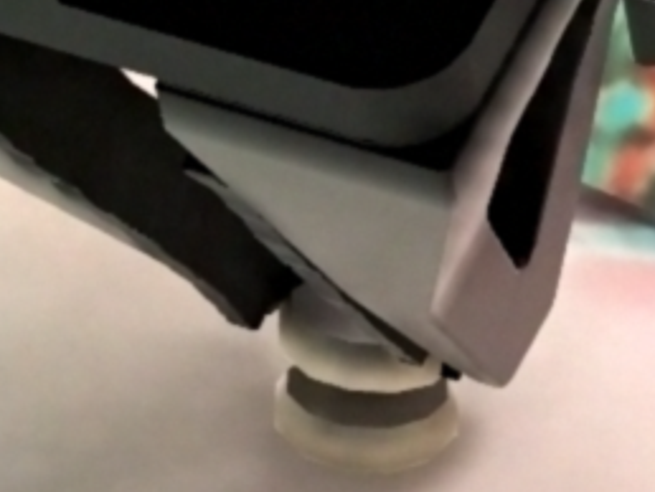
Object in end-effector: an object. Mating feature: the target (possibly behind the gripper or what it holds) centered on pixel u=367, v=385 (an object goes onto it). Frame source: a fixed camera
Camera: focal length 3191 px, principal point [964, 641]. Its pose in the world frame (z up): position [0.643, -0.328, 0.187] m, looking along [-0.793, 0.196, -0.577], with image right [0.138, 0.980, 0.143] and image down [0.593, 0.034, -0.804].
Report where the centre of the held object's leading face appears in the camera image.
[369, 352]

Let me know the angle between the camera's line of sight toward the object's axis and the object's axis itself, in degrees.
62.2 degrees

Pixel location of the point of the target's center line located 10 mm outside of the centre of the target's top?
[371, 286]

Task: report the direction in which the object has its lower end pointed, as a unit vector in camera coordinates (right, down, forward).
[-0.16, 0.84, 0.52]

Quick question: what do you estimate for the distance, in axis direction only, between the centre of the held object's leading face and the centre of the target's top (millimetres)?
3 mm

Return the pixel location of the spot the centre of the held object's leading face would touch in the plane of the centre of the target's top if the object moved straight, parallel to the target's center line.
[368, 383]

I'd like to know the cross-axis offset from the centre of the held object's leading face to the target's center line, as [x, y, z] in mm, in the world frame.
[0.2, -0.1, 0.0]

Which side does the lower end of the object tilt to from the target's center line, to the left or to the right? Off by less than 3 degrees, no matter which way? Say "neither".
neither

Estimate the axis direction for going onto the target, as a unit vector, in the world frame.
[0.00, 0.00, -1.00]

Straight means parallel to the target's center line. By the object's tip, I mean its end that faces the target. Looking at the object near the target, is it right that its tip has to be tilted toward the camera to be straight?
No

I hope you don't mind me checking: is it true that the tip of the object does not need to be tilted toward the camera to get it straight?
Yes

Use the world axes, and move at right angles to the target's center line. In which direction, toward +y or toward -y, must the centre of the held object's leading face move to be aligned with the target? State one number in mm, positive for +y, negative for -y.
0

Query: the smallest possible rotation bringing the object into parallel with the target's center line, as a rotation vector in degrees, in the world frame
[1, 3, 0]

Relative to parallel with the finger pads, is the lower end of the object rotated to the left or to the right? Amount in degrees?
Can't tell exactly from this view: somewhere between 11.0 degrees left and 31.0 degrees right. A closer look or another angle would help.
